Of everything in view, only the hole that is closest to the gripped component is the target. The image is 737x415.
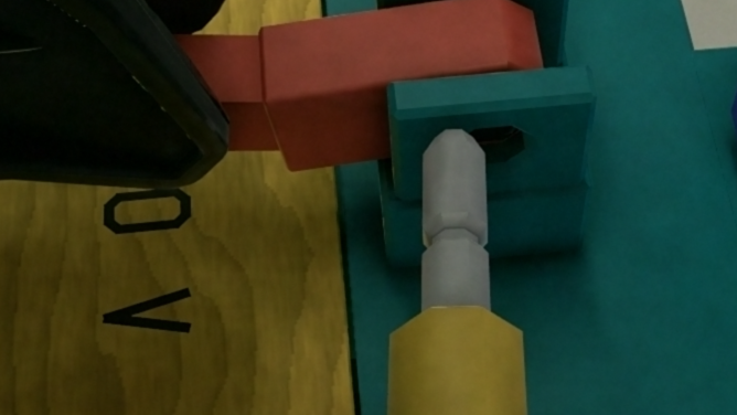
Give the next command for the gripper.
Tilt the gripped component's back end 4° right and 13° away from the camera, pivoting on its leading end. Move the gripped component 5.2 mm right and 9.2 mm away from the camera. Then guide it straight in.
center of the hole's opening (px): (493, 152)
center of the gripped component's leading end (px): (453, 142)
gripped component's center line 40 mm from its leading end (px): (457, 387)
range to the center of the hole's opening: 18.9 cm
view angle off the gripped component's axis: 43°
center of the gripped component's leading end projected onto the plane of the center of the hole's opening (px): (451, 119)
